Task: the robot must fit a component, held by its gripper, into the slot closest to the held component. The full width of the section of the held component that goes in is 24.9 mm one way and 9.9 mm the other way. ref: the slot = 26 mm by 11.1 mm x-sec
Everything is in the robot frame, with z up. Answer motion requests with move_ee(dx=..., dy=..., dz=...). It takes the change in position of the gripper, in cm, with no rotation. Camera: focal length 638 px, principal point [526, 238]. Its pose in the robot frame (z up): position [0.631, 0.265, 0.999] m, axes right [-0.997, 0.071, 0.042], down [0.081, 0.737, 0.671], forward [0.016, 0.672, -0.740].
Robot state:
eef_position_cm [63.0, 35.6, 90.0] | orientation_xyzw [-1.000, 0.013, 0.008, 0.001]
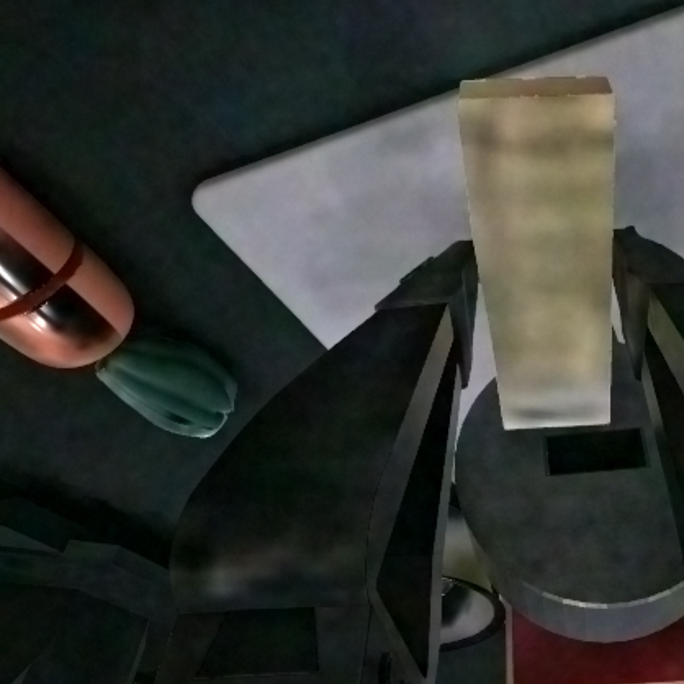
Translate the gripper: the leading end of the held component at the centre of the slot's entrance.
move_ee(dx=-1.0, dy=2.8, dz=-0.5)
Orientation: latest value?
[-1.000, 0.013, 0.008, 0.001]
